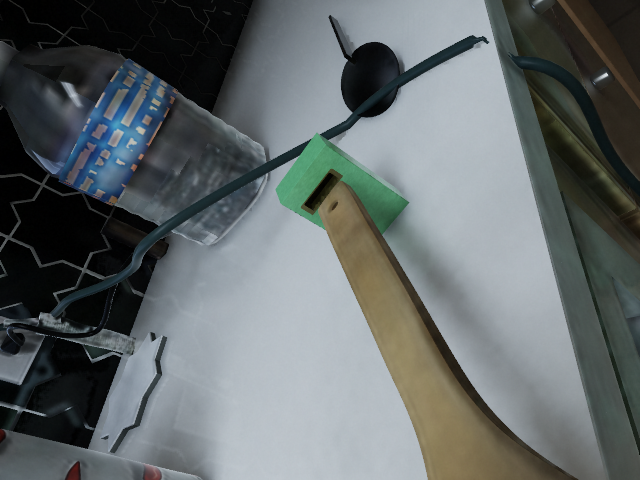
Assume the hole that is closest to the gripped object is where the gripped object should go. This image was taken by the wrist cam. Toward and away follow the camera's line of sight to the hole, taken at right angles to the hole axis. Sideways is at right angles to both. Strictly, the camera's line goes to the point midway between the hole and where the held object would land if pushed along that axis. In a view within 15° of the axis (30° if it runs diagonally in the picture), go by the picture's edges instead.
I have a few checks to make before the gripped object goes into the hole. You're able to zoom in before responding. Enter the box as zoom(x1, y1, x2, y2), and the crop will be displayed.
zoom(260, 120, 420, 280)
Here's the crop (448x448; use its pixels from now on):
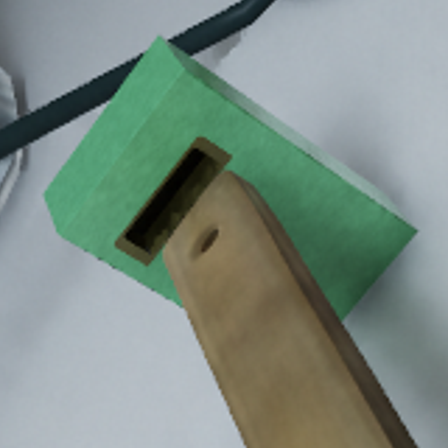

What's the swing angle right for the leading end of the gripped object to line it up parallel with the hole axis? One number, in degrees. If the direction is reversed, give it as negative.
-1

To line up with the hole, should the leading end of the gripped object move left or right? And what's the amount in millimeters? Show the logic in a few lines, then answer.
Leading end at [202, 214], hole at [172, 201]
Gap along the axis ≈ 9.0 mm
Pushed straight in, it lands at [192, 198]
Its miss has a component of 19.3 px right
Scale that way ≈ 4.41 px/mm
Offset = 19.3 / 4.41 = 4.4 mm
So: Left, 4.4 mm

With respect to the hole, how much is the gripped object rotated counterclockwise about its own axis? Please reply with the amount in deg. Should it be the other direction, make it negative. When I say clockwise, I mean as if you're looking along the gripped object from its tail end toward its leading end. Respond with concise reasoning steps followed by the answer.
Across its leading end, its midline runs from [174, 252] to [230, 175]
Matched to the hole, that would run from [174, 252] to [231, 176]
So it's rolled about 1° counterclockwise
So: 1

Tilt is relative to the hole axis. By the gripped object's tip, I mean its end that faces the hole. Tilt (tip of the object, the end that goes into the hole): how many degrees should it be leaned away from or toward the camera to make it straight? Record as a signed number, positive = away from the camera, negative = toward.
-7°

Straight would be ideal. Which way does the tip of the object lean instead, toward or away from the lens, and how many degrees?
Away from the lens, 7°
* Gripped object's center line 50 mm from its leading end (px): [247, 300]
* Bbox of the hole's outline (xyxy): [122, 145, 222, 255]
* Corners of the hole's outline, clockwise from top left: [192, 145], [222, 164], [152, 255], [122, 237]
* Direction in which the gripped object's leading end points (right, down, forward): [-0.15, -0.41, 0.90]
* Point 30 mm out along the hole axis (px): [205, 259]
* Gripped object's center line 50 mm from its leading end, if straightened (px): [268, 323]
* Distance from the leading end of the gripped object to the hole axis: 4.8 mm
